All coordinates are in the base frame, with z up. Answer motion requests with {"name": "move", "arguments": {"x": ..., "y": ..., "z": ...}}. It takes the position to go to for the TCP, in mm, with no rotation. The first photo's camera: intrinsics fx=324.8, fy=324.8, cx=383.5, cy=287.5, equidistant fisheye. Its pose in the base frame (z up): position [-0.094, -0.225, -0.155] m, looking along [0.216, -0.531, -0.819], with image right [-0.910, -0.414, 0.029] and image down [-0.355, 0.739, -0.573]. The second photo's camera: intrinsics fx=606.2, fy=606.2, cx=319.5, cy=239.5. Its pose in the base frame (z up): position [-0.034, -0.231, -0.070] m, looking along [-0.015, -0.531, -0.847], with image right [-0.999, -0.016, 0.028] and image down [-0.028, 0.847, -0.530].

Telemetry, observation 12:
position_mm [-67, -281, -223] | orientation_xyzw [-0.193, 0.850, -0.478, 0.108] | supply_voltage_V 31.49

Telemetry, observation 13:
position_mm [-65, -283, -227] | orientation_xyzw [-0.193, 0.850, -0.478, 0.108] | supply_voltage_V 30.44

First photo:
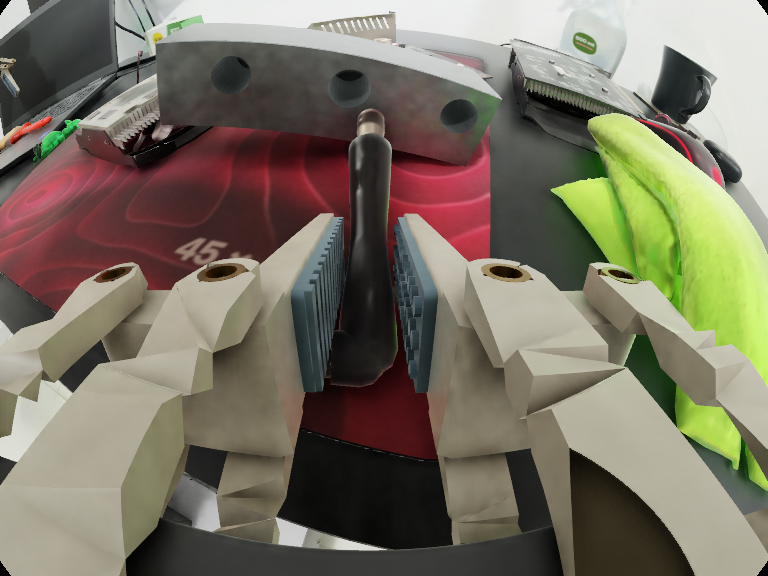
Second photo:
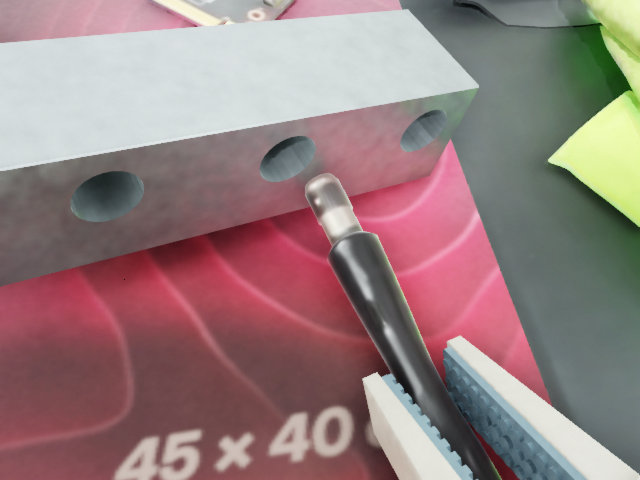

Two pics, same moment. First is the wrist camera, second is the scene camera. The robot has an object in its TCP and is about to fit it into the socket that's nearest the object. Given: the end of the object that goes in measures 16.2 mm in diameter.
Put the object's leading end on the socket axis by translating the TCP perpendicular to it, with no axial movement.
{"name": "move", "arguments": {"x": -57, "y": -279, "z": -214}}

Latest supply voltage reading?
30.44 V

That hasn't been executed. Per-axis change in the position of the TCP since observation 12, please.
[2, -2, -4]

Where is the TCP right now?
[-65, -283, -227]
